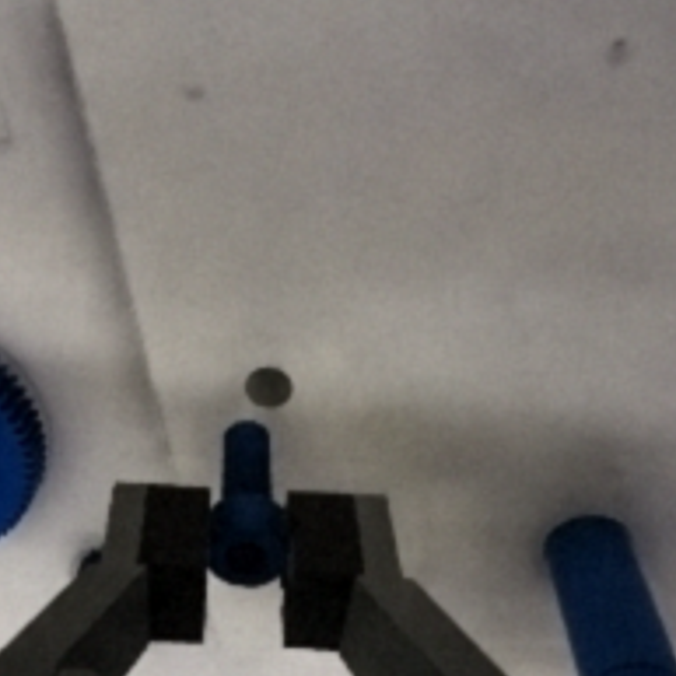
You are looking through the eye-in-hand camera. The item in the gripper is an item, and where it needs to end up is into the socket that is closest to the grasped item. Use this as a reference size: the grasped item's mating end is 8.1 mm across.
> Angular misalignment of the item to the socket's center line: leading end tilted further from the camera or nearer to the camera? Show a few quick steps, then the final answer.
If it were straight, the item would be seen about 37° from end-on
It's seen about 40° from end-on
Its rear end leans 40 - 37 = 3° further from the camera, so its leading end points nearer to the camera
Answer: nearer
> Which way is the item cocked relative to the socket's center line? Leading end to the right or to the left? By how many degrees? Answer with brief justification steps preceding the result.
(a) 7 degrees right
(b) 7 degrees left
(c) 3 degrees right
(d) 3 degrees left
Leading end at (246, 438)
20 mm back along its center line: (246, 520)
If it were straight, that would be at (232, 513)
The difference has a component of 15.5 px to the right
At about 6.44 px/mm, that's 15.5 / 6.44 = 2.4 mm
Its rear end leans asin(2.4 / 20) = 7° that way, so its leading end points to the left
Answer: b
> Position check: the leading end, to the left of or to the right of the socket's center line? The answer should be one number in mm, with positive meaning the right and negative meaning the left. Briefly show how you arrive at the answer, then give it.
Leading end at (246, 438), socket at (268, 388)
Gap along the axis ≈ 16.4 mm
Pushed straight in, it lands at (255, 388)
Its miss has a component of 12.4 px to the left
Scale that way ≈ 5.24 px/mm
Offset = 12.4 / 5.24 = 2.4 mm
Answer: -2.4
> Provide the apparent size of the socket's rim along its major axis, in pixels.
47 px
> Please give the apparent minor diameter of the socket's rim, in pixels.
39 px
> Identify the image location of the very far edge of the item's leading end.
(243, 455)
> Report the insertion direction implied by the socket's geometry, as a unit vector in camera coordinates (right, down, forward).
[0.16, -0.54, 0.83]
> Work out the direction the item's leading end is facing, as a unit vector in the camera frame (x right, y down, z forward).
[0.05, -0.60, 0.80]
